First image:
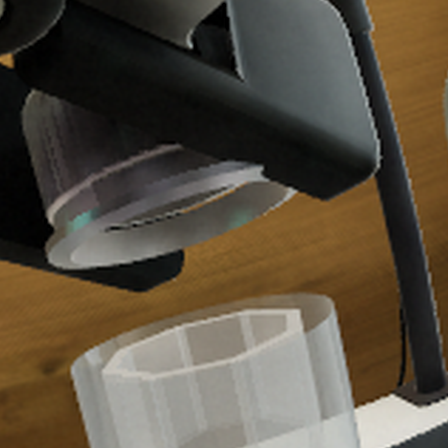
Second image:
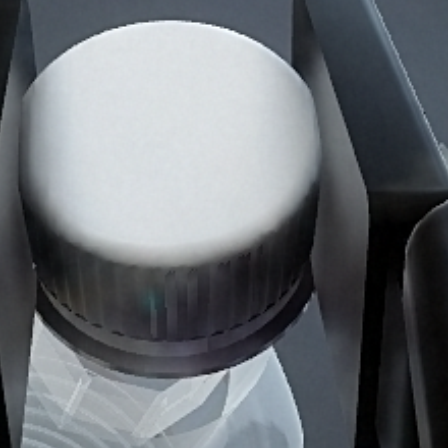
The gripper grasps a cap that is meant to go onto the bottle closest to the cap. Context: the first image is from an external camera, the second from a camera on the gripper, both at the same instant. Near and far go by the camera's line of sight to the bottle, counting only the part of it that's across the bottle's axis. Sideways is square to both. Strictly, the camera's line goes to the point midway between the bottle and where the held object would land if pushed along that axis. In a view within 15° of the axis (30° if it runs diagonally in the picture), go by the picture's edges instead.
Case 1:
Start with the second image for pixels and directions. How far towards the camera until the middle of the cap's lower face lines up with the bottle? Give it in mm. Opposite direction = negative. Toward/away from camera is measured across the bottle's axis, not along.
0
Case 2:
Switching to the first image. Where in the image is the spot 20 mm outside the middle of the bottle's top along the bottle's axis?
[156, 150]
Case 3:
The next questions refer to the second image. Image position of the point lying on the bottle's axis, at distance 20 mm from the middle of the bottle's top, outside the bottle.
[188, 206]
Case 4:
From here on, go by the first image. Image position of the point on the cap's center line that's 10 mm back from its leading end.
[152, 138]
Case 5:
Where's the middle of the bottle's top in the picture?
[203, 340]
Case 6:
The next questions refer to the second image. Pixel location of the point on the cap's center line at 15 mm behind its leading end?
[167, 137]
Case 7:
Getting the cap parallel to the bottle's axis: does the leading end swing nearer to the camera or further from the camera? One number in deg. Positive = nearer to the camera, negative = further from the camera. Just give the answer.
-3
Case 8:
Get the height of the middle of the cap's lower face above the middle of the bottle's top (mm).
12 mm
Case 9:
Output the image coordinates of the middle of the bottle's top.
[141, 299]
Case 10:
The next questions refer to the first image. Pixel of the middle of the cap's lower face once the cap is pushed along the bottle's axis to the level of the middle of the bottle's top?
[208, 339]
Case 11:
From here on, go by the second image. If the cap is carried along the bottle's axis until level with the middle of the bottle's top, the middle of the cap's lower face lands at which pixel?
[144, 295]
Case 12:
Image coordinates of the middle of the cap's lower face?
[171, 244]
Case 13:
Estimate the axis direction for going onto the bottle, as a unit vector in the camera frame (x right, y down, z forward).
[-0.24, 0.53, 0.81]
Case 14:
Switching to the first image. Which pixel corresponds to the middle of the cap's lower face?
[181, 227]
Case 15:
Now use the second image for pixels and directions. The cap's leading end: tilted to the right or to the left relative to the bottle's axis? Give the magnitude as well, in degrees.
Right, 16°
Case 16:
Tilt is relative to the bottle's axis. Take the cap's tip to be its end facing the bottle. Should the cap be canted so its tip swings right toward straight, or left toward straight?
Left
